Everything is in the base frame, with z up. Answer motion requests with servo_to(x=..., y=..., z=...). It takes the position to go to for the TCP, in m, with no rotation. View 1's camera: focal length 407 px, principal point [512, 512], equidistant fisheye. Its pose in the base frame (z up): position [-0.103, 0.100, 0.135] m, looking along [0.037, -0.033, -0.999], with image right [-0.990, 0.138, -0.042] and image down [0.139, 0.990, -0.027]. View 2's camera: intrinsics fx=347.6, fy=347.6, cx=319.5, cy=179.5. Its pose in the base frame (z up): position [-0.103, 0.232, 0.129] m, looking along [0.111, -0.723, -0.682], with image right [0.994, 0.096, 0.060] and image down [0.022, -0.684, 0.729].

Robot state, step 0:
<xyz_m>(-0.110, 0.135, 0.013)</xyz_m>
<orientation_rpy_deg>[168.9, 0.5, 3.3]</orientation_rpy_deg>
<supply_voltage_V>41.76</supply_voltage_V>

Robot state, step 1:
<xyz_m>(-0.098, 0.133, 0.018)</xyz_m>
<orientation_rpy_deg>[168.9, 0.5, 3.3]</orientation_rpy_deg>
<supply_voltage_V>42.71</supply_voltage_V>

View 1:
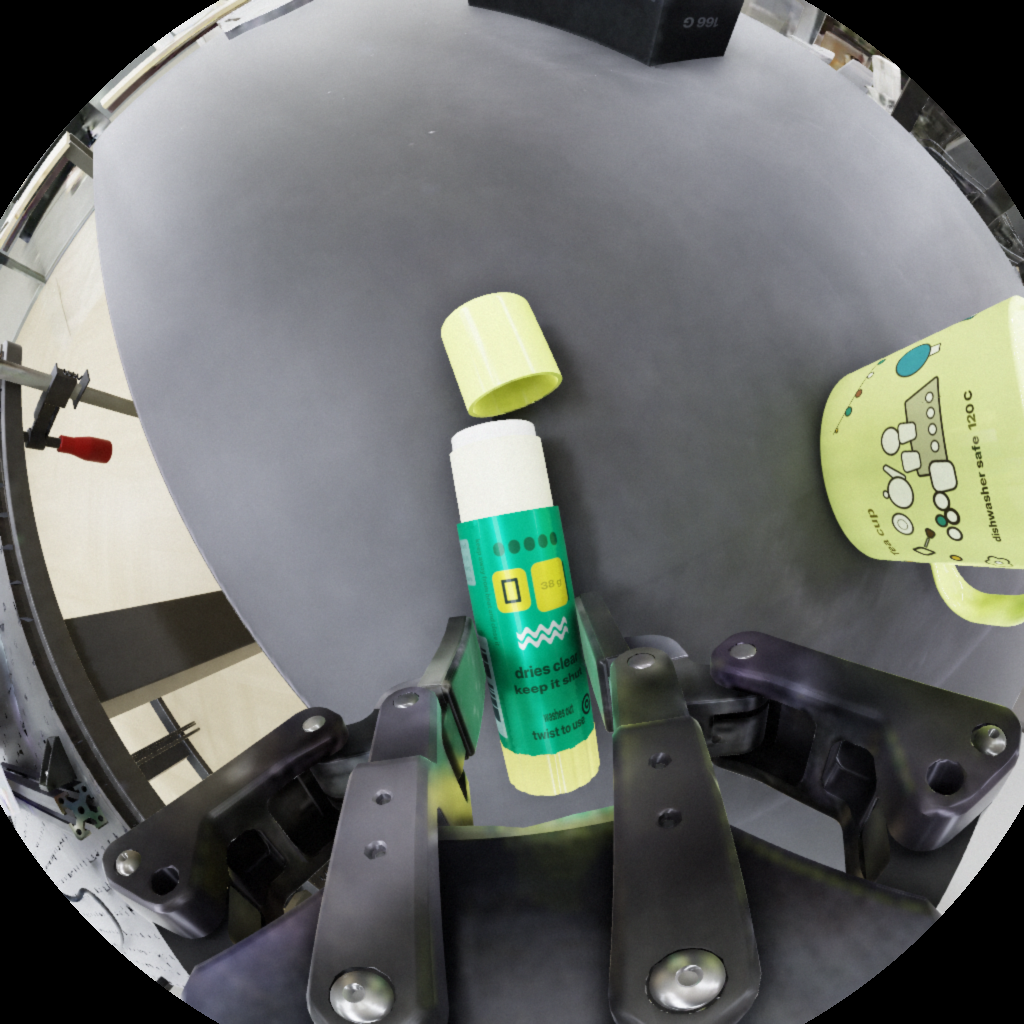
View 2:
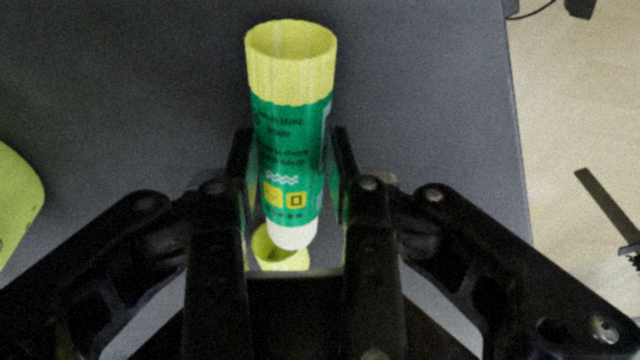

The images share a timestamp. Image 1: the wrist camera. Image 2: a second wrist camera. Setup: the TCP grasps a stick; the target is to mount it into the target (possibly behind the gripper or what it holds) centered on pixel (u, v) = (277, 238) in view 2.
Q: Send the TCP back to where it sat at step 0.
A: servo_to(x=-0.110, y=0.135, z=0.013)
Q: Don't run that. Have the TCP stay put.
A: servo_to(x=-0.098, y=0.133, z=0.018)
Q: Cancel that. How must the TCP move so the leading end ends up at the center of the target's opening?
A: servo_to(x=-0.106, y=0.122, z=0.016)
